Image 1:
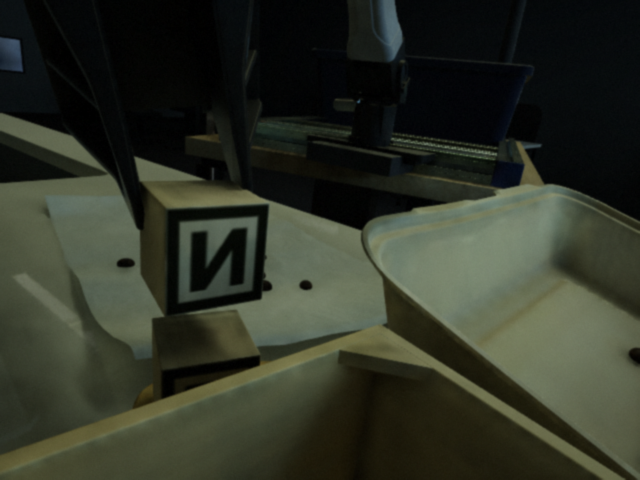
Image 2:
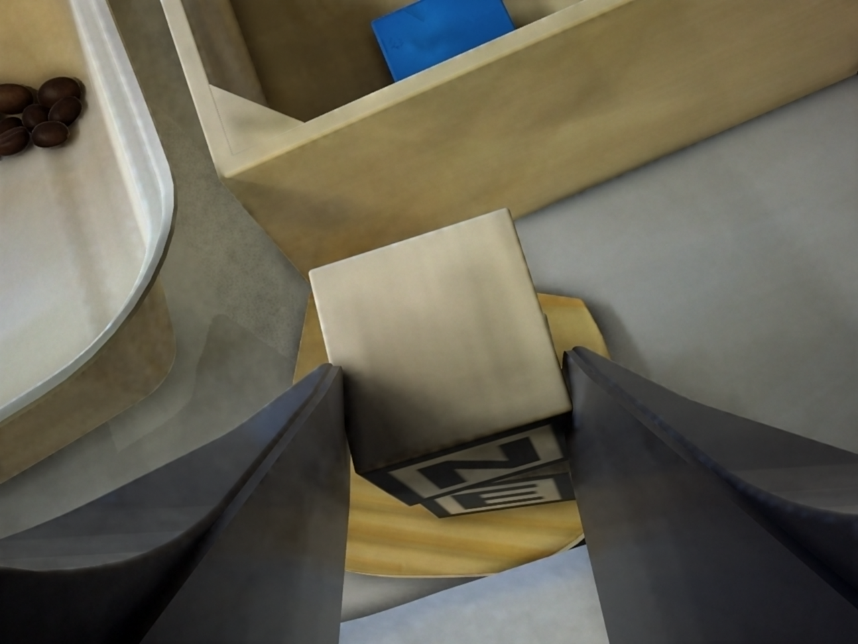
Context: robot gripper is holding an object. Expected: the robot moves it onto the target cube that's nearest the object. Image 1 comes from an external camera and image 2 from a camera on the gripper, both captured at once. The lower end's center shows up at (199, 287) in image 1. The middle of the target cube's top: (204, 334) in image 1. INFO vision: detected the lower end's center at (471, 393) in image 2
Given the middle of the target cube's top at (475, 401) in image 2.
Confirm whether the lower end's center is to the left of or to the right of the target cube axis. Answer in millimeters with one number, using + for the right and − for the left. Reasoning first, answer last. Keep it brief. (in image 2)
Lower end at (471, 393), target cube at (475, 401)
Gap along the axis ≈ 15.6 mm
Pushed straight on, it lands at (485, 415)
Its miss has a component of 9.1 px to the right
Scale that way ≈ 5.66 px/mm
Offset = 9.1 / 5.66 = 1.6 mm
Answer: 1.6
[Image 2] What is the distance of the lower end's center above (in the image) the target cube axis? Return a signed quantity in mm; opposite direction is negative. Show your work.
Lower end at (471, 393), target cube at (475, 401)
Gap along the axis ≈ 15.6 mm
Pushed straight on, it lands at (485, 415)
Its miss has a component of 14.1 px toward the bottom of the picture
Scale that way ≈ 5.58 px/mm
Offset = 14.1 / 5.58 = 2.5 mm
Answer: -2.5
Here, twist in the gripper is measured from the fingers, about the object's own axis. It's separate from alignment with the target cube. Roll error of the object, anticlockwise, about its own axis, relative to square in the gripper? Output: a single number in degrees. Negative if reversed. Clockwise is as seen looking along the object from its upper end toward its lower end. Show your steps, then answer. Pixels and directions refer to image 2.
Across its lower end, its midline runs from (385, 419) to (558, 366)
Square in the fingers, that would run from (383, 402) to (562, 383)
So it's rolled about 11° anticlockwise
Answer: 11
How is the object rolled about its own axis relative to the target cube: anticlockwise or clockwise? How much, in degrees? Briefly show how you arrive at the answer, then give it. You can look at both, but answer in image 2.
Across its lower end, its midline runs from (385, 419) to (558, 366)
Matched to the target cube, that would run from (383, 407) to (561, 379)
So it's rolled about 8° anticlockwise
Answer: 8° anticlockwise
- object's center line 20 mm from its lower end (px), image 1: (200, 226)
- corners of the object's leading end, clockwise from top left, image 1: (140, 275), (226, 264), (262, 300), (164, 318)
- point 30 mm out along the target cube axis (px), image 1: (207, 247)
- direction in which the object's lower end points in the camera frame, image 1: [-0.11, 0.94, 0.33]
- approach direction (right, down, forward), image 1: [-0.11, 0.94, 0.32]
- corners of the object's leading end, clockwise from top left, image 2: (365, 336), (531, 284), (587, 455), (407, 508)
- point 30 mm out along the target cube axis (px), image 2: (445, 353)
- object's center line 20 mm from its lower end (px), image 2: (450, 358)
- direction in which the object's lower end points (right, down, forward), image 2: [0.19, 0.32, 0.93]
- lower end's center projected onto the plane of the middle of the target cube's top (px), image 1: (198, 330)
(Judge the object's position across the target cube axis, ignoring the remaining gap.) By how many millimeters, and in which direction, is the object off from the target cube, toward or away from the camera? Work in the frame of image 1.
2.4 mm away from the camera
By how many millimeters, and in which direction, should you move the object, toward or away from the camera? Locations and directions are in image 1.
2.4 mm toward the camera
